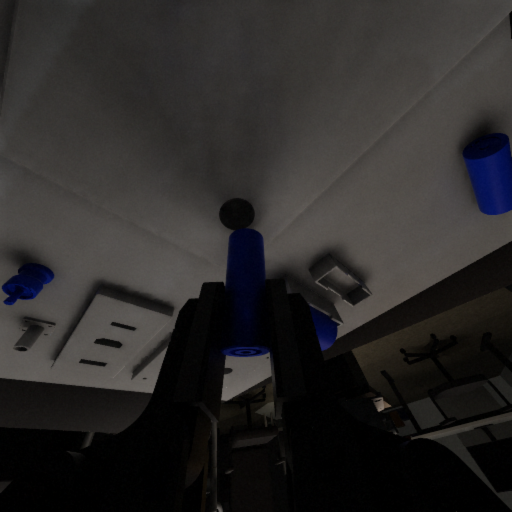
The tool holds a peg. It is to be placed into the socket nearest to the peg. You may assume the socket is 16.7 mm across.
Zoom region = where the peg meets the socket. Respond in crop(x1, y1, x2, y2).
crop(110, 160, 360, 410)
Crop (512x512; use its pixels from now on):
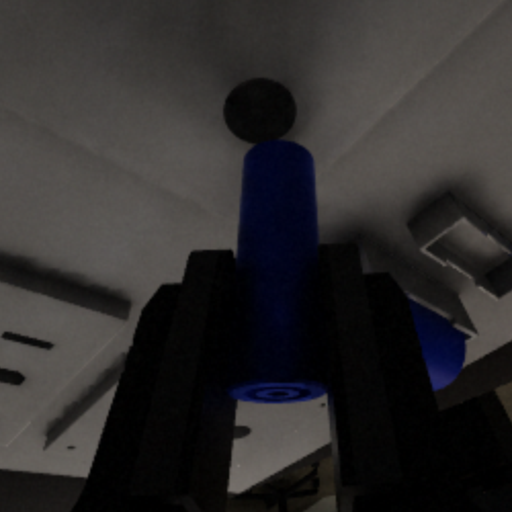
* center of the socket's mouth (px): (260, 113)
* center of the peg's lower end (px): (278, 163)
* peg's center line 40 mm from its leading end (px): (278, 339)
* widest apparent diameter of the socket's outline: 72 px
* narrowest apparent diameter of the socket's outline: 65 px
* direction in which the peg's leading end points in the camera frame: [-0.03, -0.80, 0.60]
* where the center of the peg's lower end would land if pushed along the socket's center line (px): (275, 142)
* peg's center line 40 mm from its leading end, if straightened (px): (305, 310)
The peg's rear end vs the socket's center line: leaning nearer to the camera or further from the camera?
further
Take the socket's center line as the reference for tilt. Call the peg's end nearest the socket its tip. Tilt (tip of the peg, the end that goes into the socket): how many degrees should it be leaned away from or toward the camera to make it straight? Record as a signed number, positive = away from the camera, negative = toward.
13°
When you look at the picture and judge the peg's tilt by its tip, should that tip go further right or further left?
The tip should go further left.
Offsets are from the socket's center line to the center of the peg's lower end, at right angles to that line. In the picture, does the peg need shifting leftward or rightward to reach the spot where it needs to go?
It needs shifting leftward.
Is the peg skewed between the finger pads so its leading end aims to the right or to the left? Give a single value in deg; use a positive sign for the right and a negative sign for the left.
0
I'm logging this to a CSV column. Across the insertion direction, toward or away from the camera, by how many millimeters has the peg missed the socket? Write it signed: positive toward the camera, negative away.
-8.5
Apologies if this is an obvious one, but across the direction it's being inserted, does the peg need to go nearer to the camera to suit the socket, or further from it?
nearer
